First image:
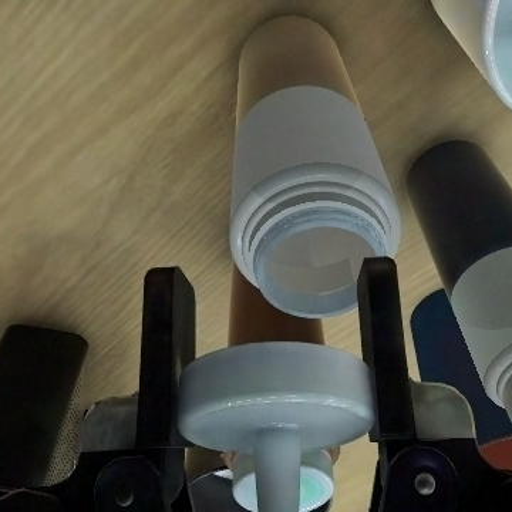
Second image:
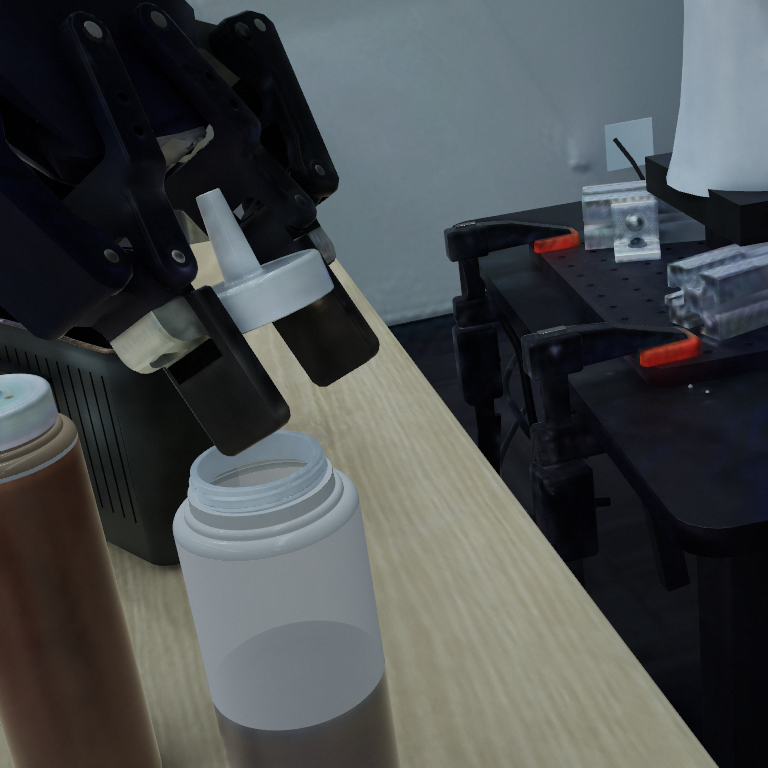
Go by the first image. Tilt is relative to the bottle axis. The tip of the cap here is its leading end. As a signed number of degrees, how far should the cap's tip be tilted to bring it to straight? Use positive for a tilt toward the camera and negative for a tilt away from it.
-17°
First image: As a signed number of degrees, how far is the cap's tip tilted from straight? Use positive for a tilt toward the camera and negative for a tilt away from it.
+17°
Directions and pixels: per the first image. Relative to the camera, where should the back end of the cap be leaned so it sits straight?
Toward the camera
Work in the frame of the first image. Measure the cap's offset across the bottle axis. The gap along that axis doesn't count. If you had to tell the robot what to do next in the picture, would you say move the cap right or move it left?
I'd say move it right.
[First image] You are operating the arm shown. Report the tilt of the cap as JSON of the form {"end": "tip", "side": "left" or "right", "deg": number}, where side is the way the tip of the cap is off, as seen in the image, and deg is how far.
{"end": "tip", "side": "right", "deg": 2}
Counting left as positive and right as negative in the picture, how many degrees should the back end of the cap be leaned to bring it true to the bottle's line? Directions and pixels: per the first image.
-2°
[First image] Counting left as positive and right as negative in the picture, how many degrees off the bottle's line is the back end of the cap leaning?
2°
